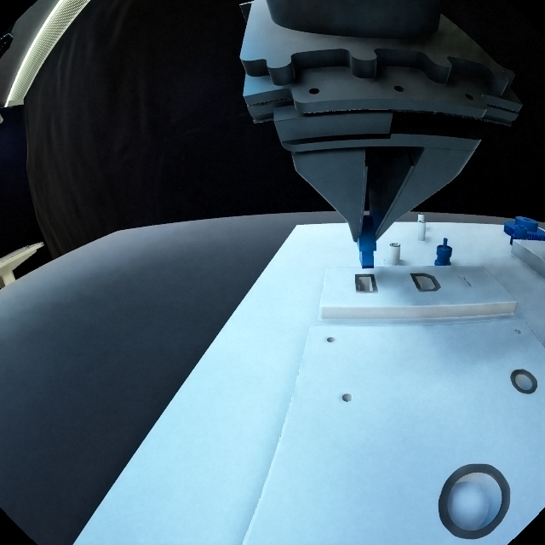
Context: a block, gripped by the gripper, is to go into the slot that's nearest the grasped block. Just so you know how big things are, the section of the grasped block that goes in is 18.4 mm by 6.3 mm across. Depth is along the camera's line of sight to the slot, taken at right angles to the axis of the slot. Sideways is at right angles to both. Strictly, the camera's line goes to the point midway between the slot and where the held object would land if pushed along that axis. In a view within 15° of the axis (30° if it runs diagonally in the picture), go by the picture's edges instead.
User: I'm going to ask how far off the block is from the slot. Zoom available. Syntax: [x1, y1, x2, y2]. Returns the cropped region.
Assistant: [330, 200, 460, 330]
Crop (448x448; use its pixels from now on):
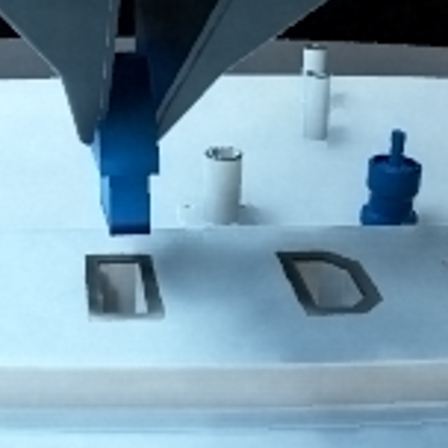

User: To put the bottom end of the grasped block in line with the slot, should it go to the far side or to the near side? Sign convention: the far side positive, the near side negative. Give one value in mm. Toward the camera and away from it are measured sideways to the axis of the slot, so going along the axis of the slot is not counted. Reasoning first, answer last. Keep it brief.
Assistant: Leading end at (123, 217), slot at (122, 284)
Gap along the axis ≈ 11.3 mm
Pushed straight in, it lands at (122, 278)
Its miss has a component of 5.6 px to the far side
Scale that way ≈ 2.68 px/mm
Offset = 5.6 / 2.68 = 2.1 mm
So: -2.1

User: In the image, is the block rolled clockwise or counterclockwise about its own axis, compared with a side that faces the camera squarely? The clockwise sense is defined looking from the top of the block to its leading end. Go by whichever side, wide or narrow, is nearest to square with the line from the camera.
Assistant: Counterclockwise

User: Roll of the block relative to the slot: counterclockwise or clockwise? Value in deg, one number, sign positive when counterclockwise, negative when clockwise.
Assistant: 2
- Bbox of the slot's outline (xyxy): [97, 259, 148, 312]
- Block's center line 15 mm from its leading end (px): (121, 127)
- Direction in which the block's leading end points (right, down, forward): [0.13, 0.94, 0.31]
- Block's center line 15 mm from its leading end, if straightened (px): (123, 129)
